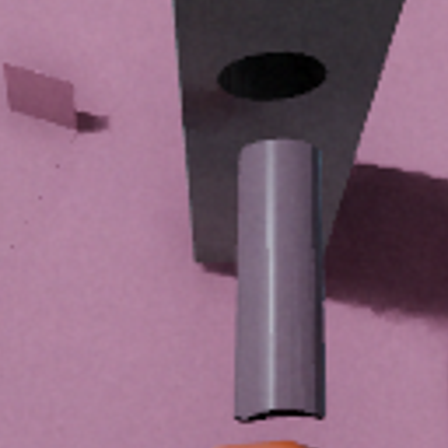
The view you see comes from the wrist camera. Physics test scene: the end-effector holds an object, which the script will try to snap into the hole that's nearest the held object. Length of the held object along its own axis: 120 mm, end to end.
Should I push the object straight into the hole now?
No. Shift the object 2.6 mm towards the camera. Then slide it straight in.
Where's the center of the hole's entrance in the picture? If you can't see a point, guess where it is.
(272, 77)
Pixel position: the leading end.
(279, 152)
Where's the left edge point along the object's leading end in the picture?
(239, 155)
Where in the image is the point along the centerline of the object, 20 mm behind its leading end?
(287, 348)
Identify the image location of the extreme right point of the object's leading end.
(320, 150)
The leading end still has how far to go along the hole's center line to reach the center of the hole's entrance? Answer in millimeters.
7.9 mm
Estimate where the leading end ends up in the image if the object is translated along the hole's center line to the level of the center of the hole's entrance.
(275, 87)
